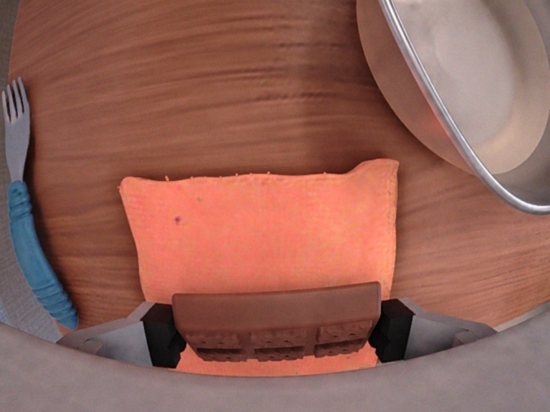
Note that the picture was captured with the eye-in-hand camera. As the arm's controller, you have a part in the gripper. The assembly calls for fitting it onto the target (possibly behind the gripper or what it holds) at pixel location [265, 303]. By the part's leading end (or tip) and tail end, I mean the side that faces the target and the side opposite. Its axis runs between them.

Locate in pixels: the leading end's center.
[277, 317]

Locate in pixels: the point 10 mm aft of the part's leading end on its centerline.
[279, 342]

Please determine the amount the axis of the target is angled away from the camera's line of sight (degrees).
35

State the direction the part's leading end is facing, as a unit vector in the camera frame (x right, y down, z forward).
[-0.03, -0.60, 0.80]

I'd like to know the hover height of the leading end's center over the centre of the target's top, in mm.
10.3

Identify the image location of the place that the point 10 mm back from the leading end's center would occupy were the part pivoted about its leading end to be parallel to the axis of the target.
[278, 335]

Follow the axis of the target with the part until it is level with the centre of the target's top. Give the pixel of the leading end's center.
[277, 301]

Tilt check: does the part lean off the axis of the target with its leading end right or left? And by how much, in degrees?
1° left

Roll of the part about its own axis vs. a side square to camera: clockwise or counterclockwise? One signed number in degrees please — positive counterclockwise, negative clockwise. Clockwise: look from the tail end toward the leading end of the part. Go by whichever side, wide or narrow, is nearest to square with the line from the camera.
1

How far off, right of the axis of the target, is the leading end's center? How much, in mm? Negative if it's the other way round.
4.5

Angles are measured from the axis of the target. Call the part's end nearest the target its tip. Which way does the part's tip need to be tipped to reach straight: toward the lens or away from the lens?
Away from the lens, by 23°.

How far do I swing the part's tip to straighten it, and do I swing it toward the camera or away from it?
23°, away from the camera
